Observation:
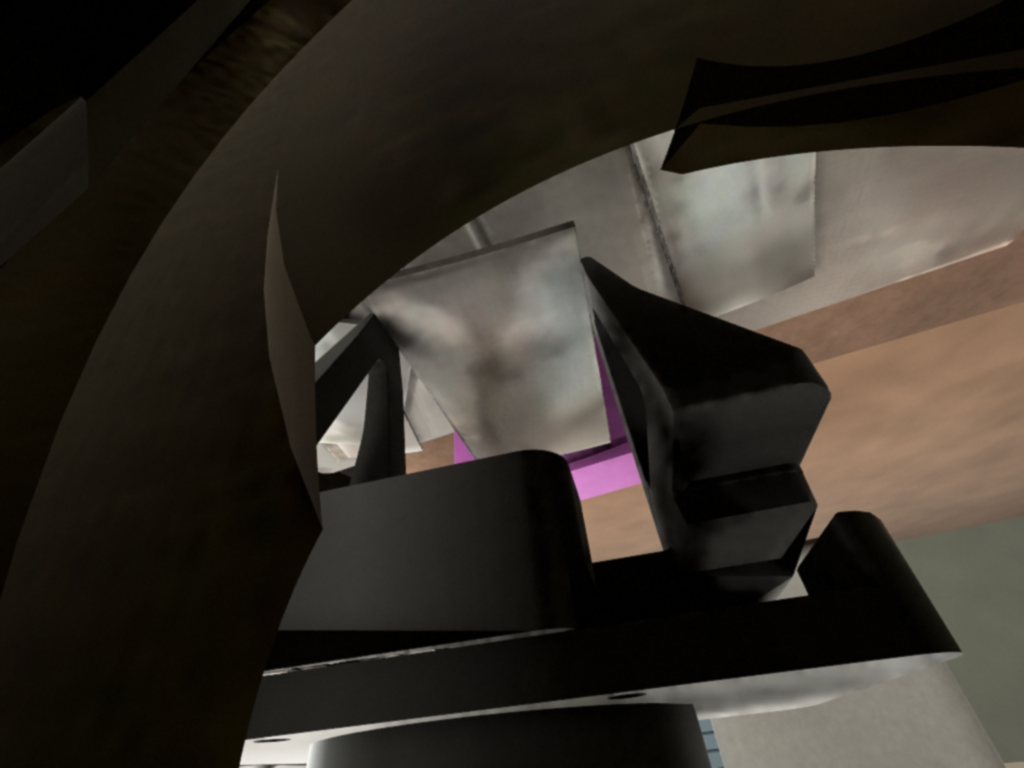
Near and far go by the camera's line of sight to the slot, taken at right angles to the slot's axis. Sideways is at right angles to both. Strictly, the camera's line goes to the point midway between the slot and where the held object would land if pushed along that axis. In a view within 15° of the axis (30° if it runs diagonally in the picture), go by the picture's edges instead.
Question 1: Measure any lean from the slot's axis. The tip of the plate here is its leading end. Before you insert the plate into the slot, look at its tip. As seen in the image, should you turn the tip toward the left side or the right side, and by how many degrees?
The right side, 11.2 degrees
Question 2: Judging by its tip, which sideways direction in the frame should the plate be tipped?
Right
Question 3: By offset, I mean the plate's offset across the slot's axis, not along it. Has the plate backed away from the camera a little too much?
No
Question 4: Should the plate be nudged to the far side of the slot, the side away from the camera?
Yes
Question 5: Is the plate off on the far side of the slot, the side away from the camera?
No
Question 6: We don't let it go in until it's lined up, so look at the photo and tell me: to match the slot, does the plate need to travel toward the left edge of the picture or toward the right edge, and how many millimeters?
Toward the right edge, 6 mm
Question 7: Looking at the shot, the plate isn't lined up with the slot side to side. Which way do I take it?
Right
